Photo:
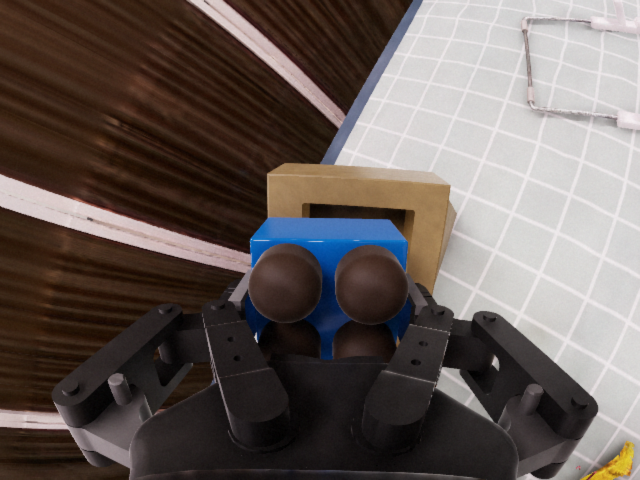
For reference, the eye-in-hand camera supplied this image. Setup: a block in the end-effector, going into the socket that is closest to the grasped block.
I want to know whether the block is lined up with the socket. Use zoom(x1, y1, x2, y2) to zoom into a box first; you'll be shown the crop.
zoom(190, 120, 460, 390)
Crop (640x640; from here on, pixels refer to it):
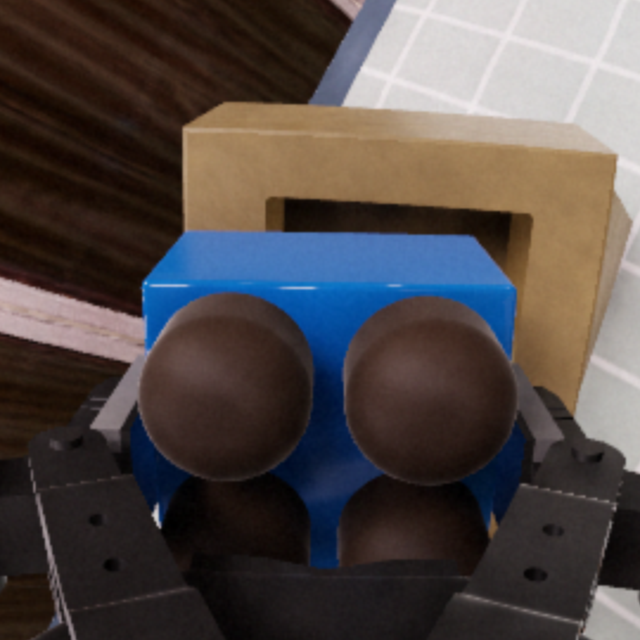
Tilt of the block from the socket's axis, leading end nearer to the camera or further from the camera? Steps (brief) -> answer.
Leading end at [327, 370]
50 mm back along its center line: [326, 490]
If it were straight, that would be at [298, 510]
The difference has a component of 22.1 px nearer to the camera
At about 4.88 px/mm, that's 22.1 / 4.88 = 4.5 mm
Its back end leans asin(4.5 / 50) = 5° that way, so its leading end points further from the camera
Final answer: Further
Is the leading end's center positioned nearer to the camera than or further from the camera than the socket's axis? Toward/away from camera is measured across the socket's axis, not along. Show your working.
Leading end at [327, 370], socket at [391, 328]
Gap along the axis ≈ 23.2 mm
Pushed straight in, it lands at [335, 327]
Its miss has a component of 5.0 px further from the camera
Scale that way ≈ 3.71 px/mm
Offset = 5.0 / 3.71 = 1.3 mm
Final answer: Further
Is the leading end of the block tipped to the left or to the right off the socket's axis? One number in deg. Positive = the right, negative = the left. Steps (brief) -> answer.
Leading end at [327, 370]
50 mm back along its center line: [326, 490]
If it were straight, that would be at [298, 510]
The difference has a component of 25.4 px to the right
At about 6.23 px/mm, that's 25.4 / 6.23 = 4.1 mm
Its back end leans asin(4.1 / 50) = 5° that way, so its leading end points to the left
Final answer: -5
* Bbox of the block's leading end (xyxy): [182, 230, 476, 490]
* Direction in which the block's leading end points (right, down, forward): [0.03, -0.28, 0.96]
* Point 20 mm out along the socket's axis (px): [390, 365]
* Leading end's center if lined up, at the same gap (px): [389, 372]
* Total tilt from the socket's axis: 7°
